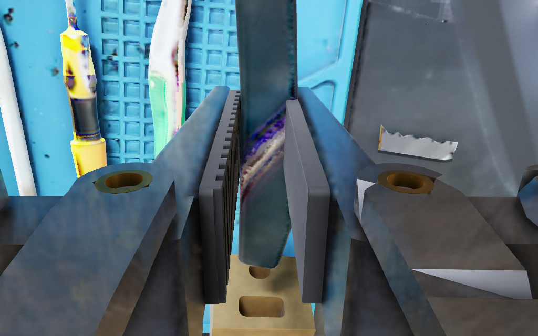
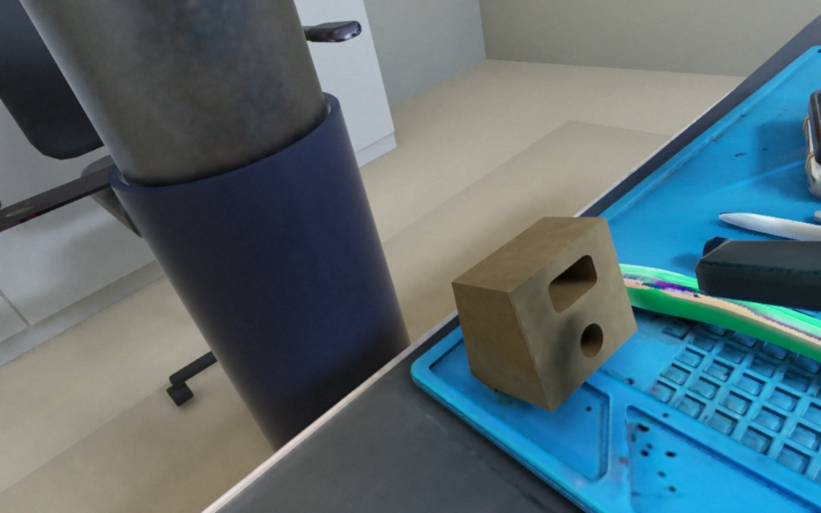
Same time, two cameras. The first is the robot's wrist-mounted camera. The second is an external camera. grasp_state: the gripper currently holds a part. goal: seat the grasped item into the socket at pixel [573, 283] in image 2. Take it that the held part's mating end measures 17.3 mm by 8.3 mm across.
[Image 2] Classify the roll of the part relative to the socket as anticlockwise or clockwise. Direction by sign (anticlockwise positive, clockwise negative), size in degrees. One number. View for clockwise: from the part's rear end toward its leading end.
-5
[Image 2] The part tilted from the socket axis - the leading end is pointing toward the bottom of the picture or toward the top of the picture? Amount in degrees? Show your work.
Leading end at [702, 270]
10 mm back along its center line: [755, 272]
If it were straight, that would be at [752, 275]
The difference has a component of 2.9 px toward the top of the picture
At about 4.95 px/mm, that's 2.9 / 4.95 = 0.6 mm
Its rear end leans asin(0.6 / 10) = 3° that way, so its leading end points toward the bottom of the picture
So: Down, 3°
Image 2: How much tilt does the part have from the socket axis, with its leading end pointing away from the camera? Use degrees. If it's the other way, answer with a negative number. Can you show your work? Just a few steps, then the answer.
Leading end at [702, 270]
10 mm back along its center line: [755, 272]
If it were straight, that would be at [752, 275]
The difference has a component of 2.9 px further from the camera
At about 2.36 px/mm, that's 2.9 / 2.36 = 1.2 mm
Its rear end leans asin(1.2 / 10) = 7° that way, so its leading end points nearer to the camera
So: -7
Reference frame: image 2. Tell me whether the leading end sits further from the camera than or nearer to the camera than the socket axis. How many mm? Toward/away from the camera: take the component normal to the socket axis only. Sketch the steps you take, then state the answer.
Image 2: leading end at [702, 270], socket at [573, 283]
Image 1: leading end at [263, 262], socket at [261, 306]
Let g be the gap along the axis, d the offset away from image 2's camera, and s the offset downward in image 2
s ≈ -6.7 mm
In image 2 it looks 26.0 mm out along the axis: 0.78 g + 0.63 d + 0.02 s = 26.0
In image 1 it looks -2.9 mm across the axis (right is positive): -0.94 d + 0.35 s = -2.9
Solving: g = 33.0 mm, d = 0.6 mm
So: Further, 0.6 mm
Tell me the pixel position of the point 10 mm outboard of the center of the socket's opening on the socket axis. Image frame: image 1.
[265, 291]
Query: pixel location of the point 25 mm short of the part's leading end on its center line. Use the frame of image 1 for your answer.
[263, 208]
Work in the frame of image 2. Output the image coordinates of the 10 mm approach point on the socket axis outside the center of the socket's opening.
[605, 287]
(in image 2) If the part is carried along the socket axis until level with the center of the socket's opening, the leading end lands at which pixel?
[577, 259]
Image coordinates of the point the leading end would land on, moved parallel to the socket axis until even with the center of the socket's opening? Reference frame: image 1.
[252, 317]
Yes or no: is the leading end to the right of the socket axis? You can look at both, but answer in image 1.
No
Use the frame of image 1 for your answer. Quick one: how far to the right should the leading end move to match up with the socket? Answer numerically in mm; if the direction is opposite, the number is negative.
2.9
